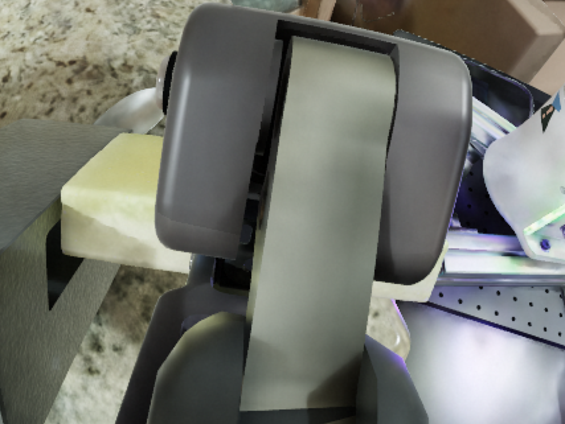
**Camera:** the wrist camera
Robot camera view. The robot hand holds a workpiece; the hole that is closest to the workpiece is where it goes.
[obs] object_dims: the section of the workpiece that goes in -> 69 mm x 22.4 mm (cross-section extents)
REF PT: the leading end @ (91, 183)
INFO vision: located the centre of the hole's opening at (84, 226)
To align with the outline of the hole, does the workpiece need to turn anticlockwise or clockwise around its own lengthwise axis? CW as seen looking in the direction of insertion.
clockwise

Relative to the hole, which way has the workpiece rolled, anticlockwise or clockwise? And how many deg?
anticlockwise, 2°

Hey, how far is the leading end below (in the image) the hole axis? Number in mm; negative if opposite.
-15.4

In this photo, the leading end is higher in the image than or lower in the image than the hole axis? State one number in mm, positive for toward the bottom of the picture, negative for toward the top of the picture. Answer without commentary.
-15.4
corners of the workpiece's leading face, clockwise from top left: (56, 186), (117, 131), (114, 181), (58, 254)
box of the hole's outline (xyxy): [45, 163, 112, 313]
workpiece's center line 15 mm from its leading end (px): (132, 188)
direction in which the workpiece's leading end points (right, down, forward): [-0.99, -0.14, -0.04]
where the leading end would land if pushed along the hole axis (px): (91, 183)
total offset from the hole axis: 15.4 mm
